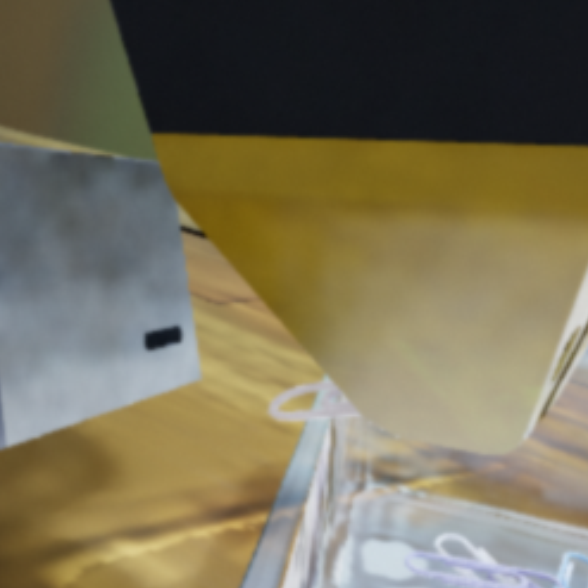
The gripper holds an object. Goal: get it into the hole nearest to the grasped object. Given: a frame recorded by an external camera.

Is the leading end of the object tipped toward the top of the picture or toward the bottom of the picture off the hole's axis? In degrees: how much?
1° down

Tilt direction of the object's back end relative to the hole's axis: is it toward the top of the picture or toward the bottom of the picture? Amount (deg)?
1° up

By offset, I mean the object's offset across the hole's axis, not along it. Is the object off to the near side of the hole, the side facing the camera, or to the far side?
near

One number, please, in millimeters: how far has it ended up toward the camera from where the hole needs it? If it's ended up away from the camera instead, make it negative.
+5 mm

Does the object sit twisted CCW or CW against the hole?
It sits twisted 16° CCW.

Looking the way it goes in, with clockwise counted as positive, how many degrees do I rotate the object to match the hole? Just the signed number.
+16

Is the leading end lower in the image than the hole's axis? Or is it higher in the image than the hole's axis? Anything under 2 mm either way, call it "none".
lower

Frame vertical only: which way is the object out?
Toward the bottom
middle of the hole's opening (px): (163, 337)
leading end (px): (271, 404)
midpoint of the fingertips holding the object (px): (468, 428)
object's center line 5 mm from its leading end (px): (308, 400)
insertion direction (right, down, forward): [-0.90, 0.16, 0.40]
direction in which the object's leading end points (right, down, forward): [-0.86, 0.19, 0.47]
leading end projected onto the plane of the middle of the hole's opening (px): (148, 414)
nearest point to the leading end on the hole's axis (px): (280, 323)
